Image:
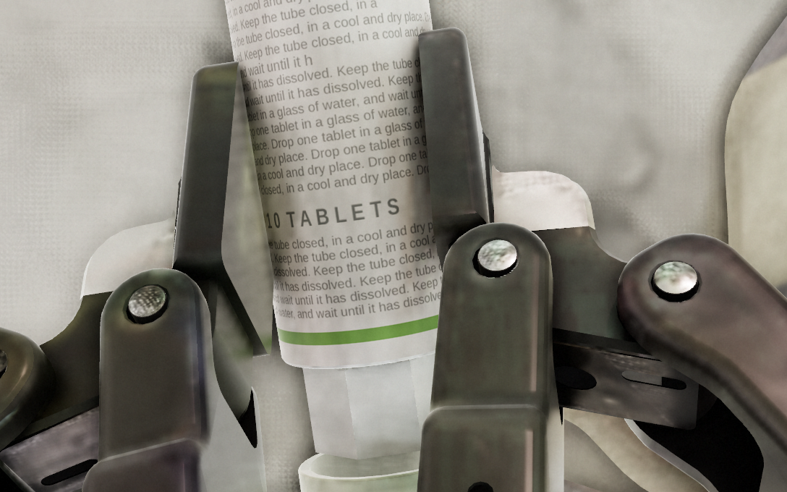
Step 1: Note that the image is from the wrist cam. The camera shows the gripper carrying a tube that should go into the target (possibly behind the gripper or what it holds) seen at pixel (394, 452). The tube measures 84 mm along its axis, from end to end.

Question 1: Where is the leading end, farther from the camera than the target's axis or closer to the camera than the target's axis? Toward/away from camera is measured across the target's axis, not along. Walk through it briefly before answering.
Leading end at (390, 433), target at (394, 452)
Gap along the axis ≈ 2.4 mm
Pushed straight in, it lands at (393, 449)
Its miss has a component of 3.5 px farther from the camera
Scale that way ≈ 1.5 px/mm
Offset = 3.5 / 1.5 = 2.3 mm
Answer: farther

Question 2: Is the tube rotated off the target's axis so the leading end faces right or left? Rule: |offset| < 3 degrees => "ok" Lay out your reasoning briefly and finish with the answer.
Leading end at (390, 433)
50 mm back along its center line: (341, 100)
If it were straight, that would be at (341, 102)
The difference has a component of 1.0 px right
At about 6.86 px/mm, that's 1.0 / 6.86 = 0.1 mm
Its tail end leans asin(0.1 / 50) = 0° that way
Answer: ok

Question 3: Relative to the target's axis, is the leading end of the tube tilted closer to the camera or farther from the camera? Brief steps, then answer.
If it were straight, the tube would be seen about 78° from end-on
It's seen about 74° from end-on
Its tail end leans 78 - 74 = 4° closer to the camera, so its leading end points farther from the camera
Answer: farther

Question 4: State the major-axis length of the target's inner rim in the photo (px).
171

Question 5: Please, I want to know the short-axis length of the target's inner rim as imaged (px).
38

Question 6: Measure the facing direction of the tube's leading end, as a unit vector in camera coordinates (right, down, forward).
[0.14, 0.98, 0.13]

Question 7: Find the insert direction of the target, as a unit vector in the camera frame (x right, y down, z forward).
[0.14, 0.99, 0.05]

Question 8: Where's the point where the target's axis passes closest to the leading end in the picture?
(391, 436)
